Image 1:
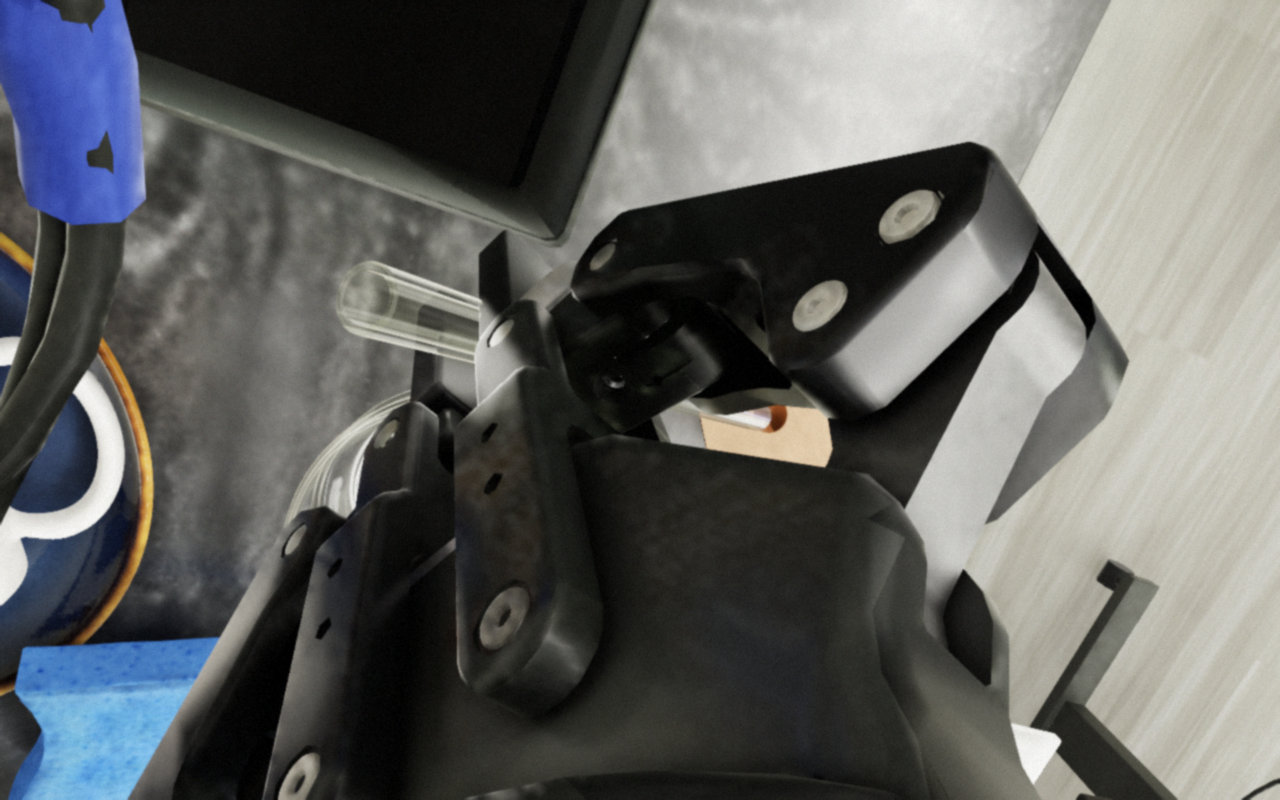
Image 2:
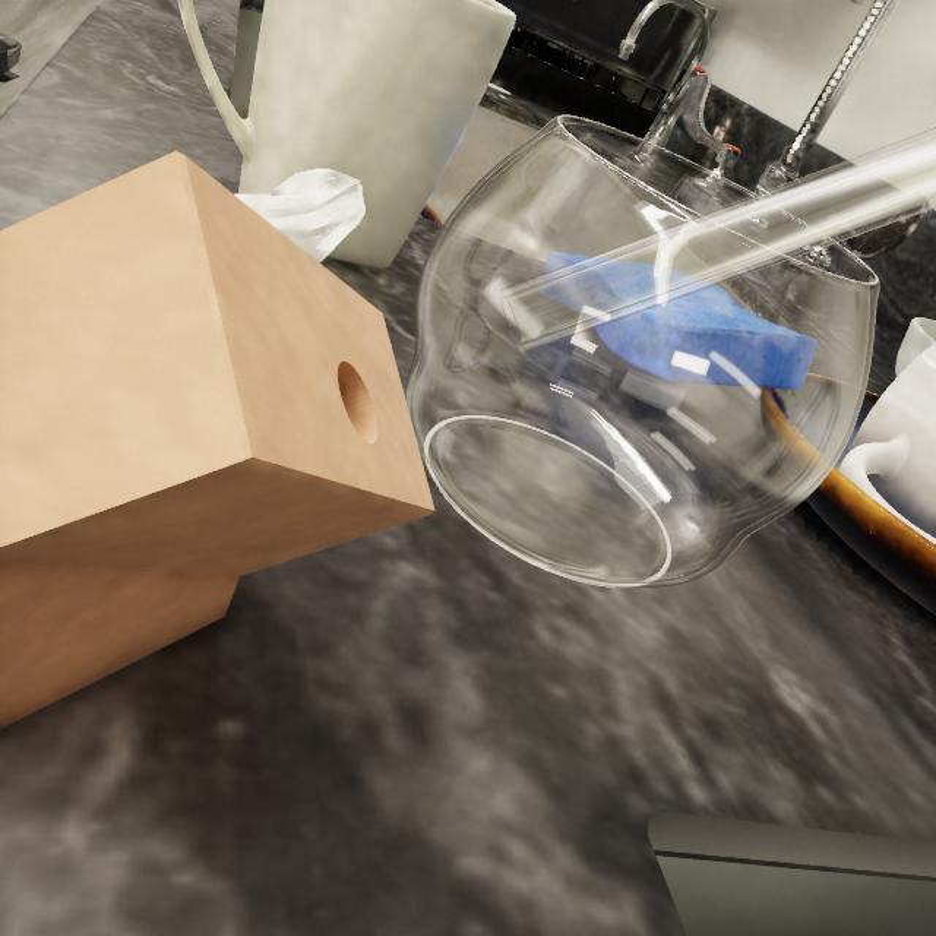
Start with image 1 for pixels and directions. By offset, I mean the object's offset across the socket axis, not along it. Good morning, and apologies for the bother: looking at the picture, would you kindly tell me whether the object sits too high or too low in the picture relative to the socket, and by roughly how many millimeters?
Too low, by 3 mm
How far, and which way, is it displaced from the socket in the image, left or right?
3 mm right
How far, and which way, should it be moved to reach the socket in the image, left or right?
3 mm left
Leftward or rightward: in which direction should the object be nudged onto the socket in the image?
Leftward
